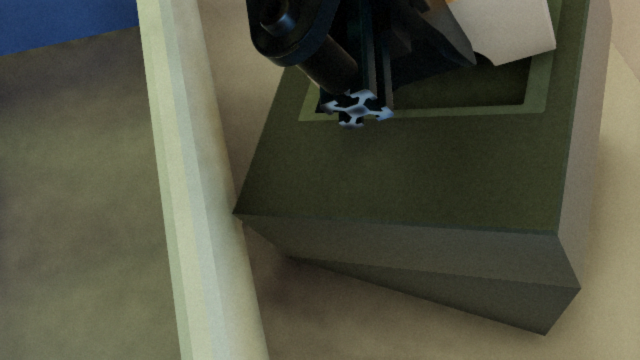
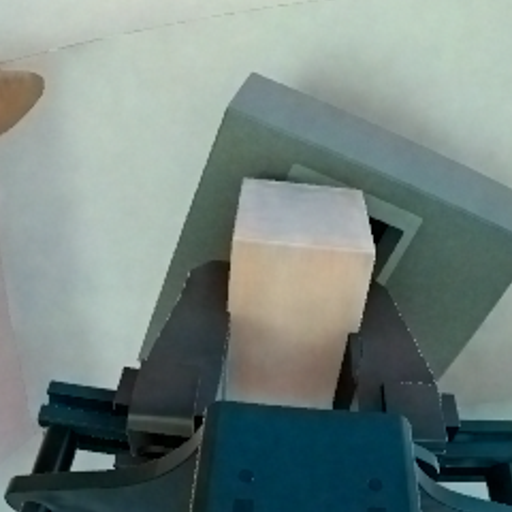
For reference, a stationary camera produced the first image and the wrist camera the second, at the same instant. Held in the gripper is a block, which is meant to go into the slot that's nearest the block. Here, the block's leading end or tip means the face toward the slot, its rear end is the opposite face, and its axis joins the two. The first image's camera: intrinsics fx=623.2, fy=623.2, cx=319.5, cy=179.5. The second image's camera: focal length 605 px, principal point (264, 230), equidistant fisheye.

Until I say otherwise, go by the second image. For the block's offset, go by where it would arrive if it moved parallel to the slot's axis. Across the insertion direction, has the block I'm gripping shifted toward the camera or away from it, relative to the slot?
It has shifted toward the camera.
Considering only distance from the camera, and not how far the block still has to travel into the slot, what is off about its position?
It is too close to the camera
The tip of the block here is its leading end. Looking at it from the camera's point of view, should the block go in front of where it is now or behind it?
behind
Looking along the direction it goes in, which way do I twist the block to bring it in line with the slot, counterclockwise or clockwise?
Twist it 16° clockwise.
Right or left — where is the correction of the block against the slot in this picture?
Right
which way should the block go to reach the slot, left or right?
right
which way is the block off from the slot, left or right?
left
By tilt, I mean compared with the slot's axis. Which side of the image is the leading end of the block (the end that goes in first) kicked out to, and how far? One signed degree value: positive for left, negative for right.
7°
